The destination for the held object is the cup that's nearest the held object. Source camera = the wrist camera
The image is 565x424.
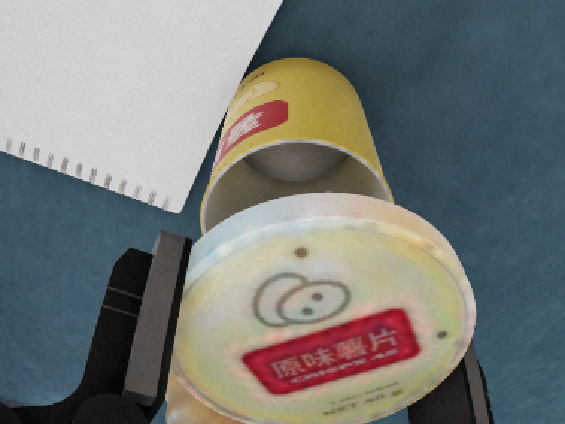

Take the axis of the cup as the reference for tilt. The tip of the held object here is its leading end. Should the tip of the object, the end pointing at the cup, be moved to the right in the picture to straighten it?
Yes

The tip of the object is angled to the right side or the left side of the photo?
It is angled to the left side.

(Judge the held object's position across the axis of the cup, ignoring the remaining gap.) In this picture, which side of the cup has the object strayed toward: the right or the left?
It has strayed toward the right.

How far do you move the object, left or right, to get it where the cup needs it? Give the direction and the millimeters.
4.5 mm left

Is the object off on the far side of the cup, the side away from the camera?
No

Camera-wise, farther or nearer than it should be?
Nearer

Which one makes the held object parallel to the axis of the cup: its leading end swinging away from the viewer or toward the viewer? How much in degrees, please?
1° toward

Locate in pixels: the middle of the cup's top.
(297, 226)

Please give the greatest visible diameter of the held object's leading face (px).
299

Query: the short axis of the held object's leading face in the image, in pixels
212

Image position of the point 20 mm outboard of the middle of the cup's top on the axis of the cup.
(299, 265)

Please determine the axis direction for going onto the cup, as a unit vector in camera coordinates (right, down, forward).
[-0.07, -0.69, 0.72]

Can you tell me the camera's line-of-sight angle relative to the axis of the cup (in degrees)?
37

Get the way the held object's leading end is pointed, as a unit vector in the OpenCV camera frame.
[-0.10, -0.68, 0.73]

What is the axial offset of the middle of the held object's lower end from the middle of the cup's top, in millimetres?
57.1

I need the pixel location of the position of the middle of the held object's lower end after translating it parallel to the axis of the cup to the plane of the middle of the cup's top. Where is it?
(309, 188)
